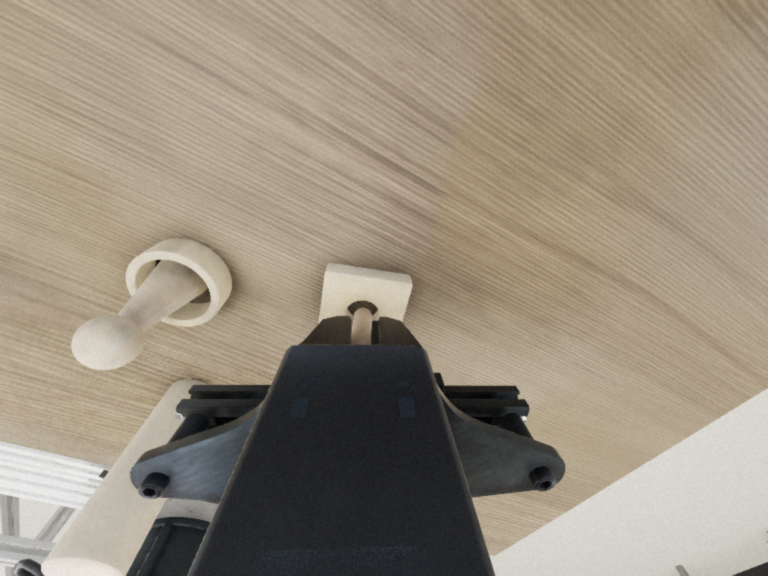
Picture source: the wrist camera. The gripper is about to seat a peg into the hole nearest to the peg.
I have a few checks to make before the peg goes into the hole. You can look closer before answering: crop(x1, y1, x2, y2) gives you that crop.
crop(310, 270, 420, 380)
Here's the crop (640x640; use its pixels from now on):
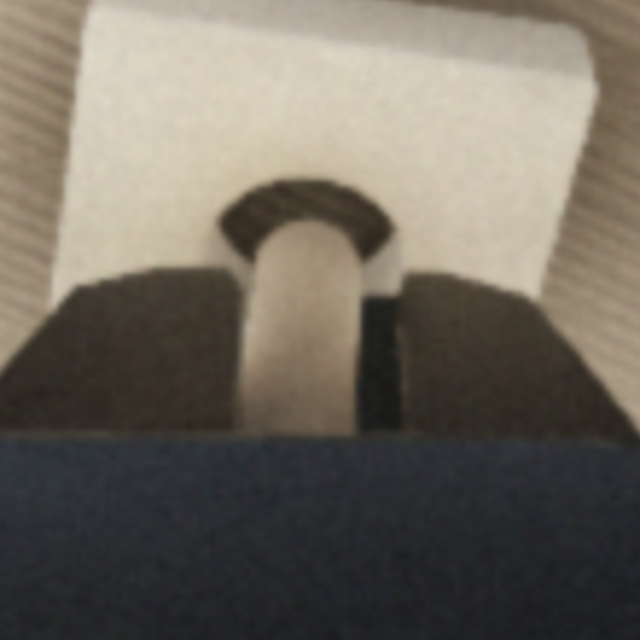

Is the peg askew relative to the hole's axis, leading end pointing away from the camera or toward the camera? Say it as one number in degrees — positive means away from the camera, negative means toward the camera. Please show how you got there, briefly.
Leading end at [307, 262]
20 mm back along its center line: [303, 381]
If it were straight, that would be at [300, 410]
The difference has a component of 28.2 px toward the camera
At about 10.09 px/mm, that's 28.2 / 10.09 = 2.8 mm
Its back end leans asin(2.8 / 20) = 8° that way, so its leading end points away from the camera
So: 8

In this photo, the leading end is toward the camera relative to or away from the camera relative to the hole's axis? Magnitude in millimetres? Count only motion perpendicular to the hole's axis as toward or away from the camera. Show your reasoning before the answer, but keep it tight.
Leading end at [307, 262], hole at [304, 264]
Gap along the axis ≈ 2.0 mm
Pushed straight in, it lands at [308, 250]
Its miss has a component of 15.0 px toward the camera
Scale that way ≈ 9.26 px/mm
Offset = 15.0 / 9.26 = 1.6 mm
So: Toward, 1.6 mm
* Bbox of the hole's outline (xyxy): [204, 181, 403, 343]
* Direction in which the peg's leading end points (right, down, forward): [-0.05, -0.38, 0.93]
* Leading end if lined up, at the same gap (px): [303, 277]
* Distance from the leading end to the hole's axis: 1.6 mm
